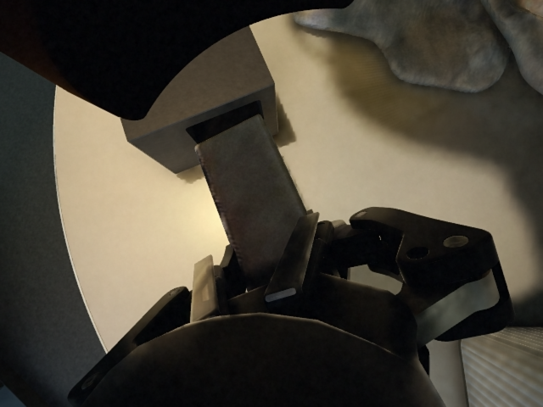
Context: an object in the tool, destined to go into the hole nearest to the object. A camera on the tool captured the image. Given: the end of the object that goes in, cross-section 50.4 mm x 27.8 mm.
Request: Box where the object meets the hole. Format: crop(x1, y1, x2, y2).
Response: crop(120, 50, 380, 310)
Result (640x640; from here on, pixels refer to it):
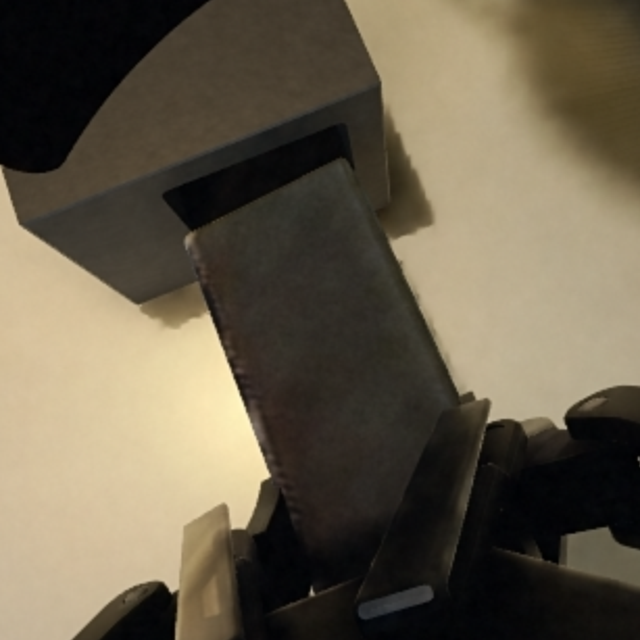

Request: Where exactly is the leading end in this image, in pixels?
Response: [277, 214]

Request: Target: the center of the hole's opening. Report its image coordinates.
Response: [265, 183]

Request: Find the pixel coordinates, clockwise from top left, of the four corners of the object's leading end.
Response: [180, 234], [342, 150], [366, 195], [223, 267]

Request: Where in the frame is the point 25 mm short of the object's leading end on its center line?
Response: [308, 288]

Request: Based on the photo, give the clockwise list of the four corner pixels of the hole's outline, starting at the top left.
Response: [158, 193], [346, 119], [355, 174], [196, 238]

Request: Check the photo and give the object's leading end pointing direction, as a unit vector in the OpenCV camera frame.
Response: [-0.38, -0.89, 0.25]

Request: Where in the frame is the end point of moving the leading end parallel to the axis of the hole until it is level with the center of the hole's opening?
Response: [265, 182]

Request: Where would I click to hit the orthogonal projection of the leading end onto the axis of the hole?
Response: [277, 214]

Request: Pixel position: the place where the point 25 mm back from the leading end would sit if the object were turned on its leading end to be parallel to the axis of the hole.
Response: [308, 291]

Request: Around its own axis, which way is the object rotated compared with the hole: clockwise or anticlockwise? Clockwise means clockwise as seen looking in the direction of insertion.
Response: anticlockwise

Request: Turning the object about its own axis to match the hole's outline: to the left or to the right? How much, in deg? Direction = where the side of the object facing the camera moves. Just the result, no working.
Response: 9 degrees right

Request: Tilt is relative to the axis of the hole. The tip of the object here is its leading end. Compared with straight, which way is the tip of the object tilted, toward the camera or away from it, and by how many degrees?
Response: Away from the camera, 4°

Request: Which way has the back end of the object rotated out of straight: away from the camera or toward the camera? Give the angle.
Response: Toward the camera, 4°

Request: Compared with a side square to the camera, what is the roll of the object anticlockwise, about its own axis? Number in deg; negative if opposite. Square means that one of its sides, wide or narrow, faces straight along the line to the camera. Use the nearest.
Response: 10

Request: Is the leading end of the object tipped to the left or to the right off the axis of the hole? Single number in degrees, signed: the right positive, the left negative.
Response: -1
